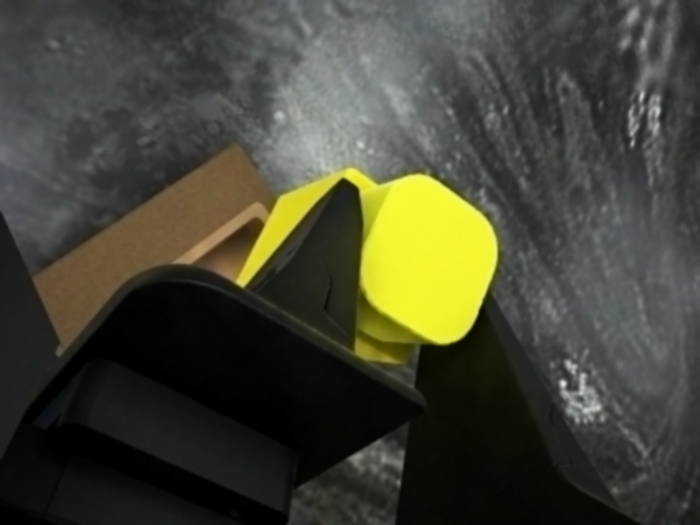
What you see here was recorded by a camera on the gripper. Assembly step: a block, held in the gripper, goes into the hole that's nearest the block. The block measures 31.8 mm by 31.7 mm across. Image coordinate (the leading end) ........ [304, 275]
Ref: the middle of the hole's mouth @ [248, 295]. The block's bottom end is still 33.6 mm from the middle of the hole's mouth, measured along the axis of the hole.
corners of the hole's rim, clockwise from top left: [164, 283], [257, 214], [323, 306], [239, 380]

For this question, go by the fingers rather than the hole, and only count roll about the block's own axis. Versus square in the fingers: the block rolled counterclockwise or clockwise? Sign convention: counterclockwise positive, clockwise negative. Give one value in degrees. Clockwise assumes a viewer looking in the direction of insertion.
1

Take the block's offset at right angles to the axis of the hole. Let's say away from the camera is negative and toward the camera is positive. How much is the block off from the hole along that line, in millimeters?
-3.8 mm

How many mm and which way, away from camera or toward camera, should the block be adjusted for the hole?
3.8 mm toward the camera.
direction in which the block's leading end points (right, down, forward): [-0.48, 0.07, 0.87]
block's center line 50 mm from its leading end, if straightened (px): [410, 246]
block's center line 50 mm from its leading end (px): [410, 261]
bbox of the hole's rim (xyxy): [164, 214, 323, 380]

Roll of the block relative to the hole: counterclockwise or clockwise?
counterclockwise

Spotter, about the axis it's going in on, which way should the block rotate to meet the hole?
Clockwise
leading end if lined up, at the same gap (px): [292, 283]

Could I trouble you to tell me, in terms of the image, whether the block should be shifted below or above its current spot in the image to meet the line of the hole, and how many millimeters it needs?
Below, 1.1 mm

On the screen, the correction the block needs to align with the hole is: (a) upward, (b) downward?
(b) downward
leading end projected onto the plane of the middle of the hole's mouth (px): [259, 288]
